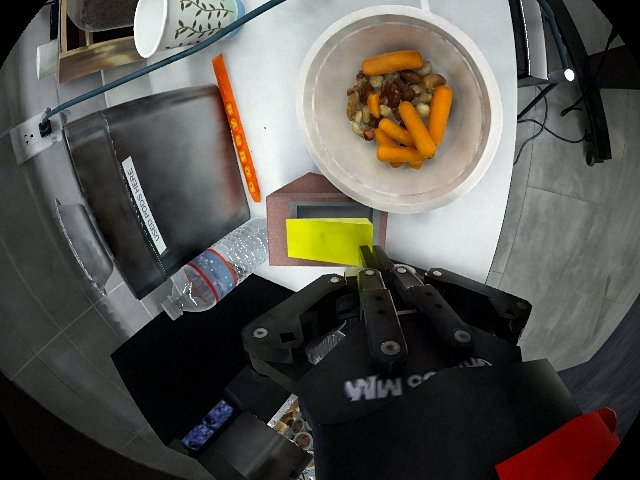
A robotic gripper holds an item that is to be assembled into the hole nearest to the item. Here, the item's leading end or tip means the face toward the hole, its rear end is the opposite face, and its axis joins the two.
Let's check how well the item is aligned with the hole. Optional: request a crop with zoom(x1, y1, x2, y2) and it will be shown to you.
zoom(230, 140, 400, 310)
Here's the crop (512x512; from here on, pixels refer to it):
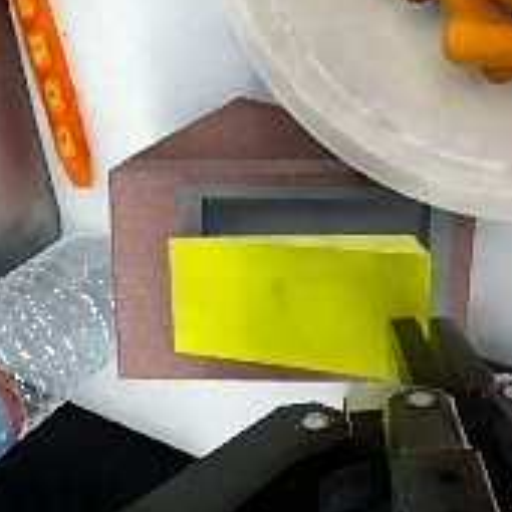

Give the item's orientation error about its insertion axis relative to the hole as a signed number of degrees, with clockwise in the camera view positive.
-2°

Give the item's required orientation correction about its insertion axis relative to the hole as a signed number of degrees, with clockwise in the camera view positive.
2°

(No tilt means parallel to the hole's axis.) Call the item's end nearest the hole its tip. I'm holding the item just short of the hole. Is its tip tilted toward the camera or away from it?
Away from the camera.

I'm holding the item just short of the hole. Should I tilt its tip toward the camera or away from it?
Toward the camera.

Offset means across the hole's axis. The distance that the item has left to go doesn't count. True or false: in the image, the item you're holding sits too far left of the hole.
True

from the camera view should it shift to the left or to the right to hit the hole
to the right
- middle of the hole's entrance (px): [316, 259]
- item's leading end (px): [291, 293]
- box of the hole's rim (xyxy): [202, 197, 432, 318]
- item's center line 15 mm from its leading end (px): [293, 309]
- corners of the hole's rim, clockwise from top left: [202, 197], [432, 201], [424, 318], [203, 315]
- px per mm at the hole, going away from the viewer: 3.3

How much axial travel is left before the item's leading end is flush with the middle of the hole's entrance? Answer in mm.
Unclear at this size: probably 13 to 36 mm. A closer look would settle it.
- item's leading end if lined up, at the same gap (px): [324, 291]
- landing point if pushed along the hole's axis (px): [288, 260]
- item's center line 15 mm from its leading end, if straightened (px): [293, 313]
